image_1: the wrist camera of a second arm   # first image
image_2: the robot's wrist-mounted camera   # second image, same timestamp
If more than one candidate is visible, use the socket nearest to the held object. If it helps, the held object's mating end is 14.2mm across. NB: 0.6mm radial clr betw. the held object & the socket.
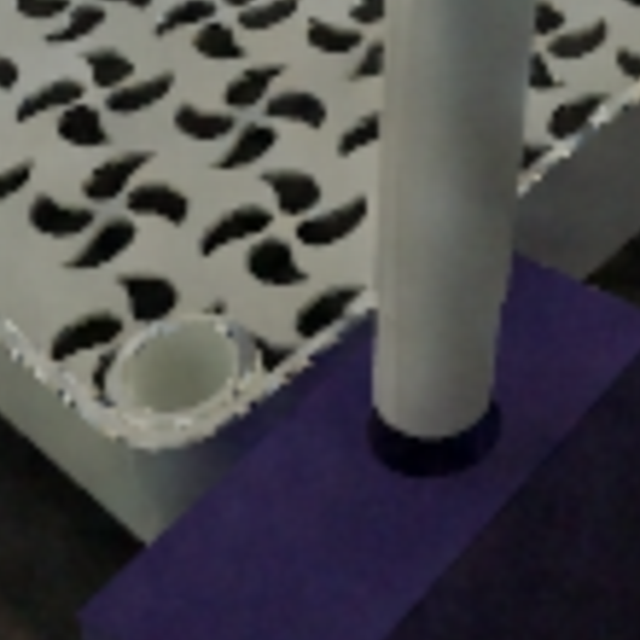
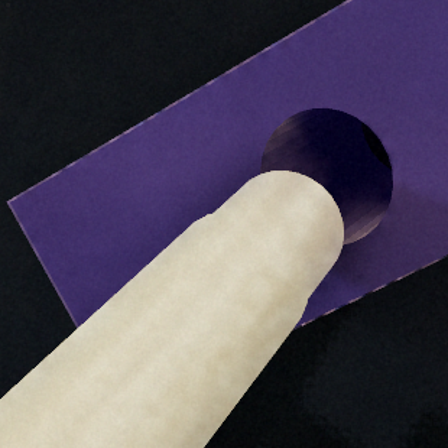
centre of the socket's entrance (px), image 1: [434, 425]
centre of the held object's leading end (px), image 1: [431, 399]
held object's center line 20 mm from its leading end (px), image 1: [442, 264]
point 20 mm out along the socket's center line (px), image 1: [425, 294]
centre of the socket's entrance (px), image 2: [325, 177]
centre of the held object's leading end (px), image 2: [288, 225]
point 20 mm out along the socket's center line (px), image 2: [256, 221]
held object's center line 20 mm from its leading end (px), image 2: [230, 289]
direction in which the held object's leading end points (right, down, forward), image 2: [0.32, -0.36, 0.88]
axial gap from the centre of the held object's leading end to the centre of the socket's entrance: 8 mm
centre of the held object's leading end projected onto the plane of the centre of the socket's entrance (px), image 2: [314, 208]
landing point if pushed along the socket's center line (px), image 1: [435, 450]
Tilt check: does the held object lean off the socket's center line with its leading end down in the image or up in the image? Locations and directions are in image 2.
up
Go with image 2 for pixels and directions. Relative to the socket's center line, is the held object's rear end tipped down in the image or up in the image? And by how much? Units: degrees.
3° down
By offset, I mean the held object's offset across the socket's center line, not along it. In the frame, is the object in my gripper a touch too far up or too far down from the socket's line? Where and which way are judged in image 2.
down
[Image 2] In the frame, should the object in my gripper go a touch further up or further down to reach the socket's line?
up
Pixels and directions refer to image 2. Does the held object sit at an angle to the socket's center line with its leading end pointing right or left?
left
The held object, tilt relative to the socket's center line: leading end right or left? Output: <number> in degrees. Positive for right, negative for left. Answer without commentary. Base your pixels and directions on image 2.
-5
